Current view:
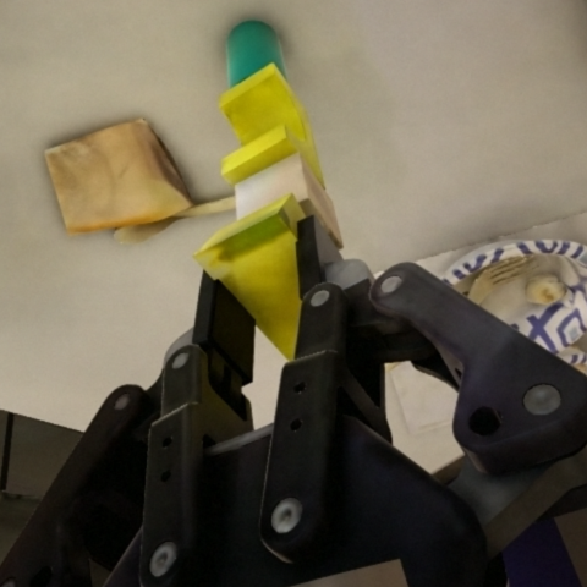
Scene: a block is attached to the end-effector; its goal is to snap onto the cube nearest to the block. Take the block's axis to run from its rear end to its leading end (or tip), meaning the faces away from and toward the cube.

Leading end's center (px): (297, 288)
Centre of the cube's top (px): (292, 241)
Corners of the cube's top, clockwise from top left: (235, 233), (308, 196), (345, 248), (277, 281)
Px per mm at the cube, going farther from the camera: 2.1
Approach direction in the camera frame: [-0.13, -0.68, 0.72]
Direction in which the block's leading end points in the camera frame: [0.12, -0.30, 0.95]
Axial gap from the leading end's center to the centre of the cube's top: 0.0166 m
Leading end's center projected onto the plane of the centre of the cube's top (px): (292, 255)
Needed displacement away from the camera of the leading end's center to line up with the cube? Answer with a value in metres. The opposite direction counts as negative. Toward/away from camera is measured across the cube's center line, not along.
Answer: -0.0067
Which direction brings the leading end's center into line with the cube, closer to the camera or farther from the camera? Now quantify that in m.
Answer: 0.0067 m closer
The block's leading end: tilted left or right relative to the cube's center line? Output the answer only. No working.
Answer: Right
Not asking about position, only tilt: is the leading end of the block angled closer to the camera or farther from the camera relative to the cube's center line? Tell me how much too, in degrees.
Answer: 27 degrees farther
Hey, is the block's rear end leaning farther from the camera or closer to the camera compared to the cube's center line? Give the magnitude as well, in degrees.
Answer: 27 degrees closer
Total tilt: 29 degrees
